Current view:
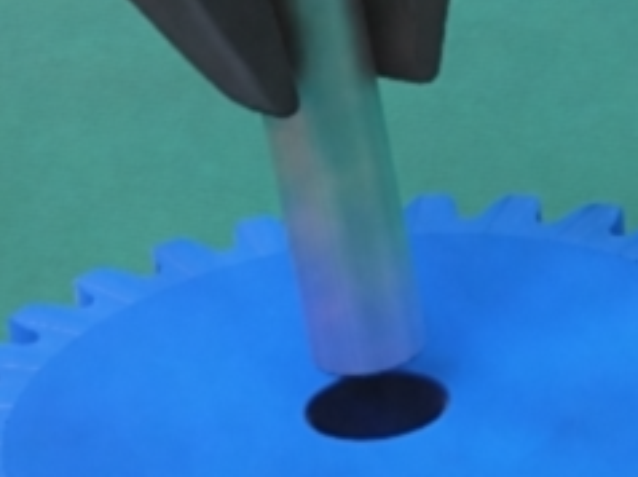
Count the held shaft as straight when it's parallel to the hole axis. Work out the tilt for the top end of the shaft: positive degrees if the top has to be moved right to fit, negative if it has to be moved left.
+4°

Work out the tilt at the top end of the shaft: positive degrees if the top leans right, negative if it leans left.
-4°

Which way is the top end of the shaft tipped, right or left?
It's tipped left.

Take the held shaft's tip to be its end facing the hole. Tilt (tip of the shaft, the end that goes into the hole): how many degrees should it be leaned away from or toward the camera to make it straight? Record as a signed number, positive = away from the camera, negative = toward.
3°

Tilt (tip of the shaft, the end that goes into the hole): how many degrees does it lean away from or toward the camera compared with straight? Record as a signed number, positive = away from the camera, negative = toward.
-3°

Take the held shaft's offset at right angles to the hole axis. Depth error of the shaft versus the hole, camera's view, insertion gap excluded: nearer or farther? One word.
farther

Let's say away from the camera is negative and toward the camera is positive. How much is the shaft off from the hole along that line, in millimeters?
-4.1 mm
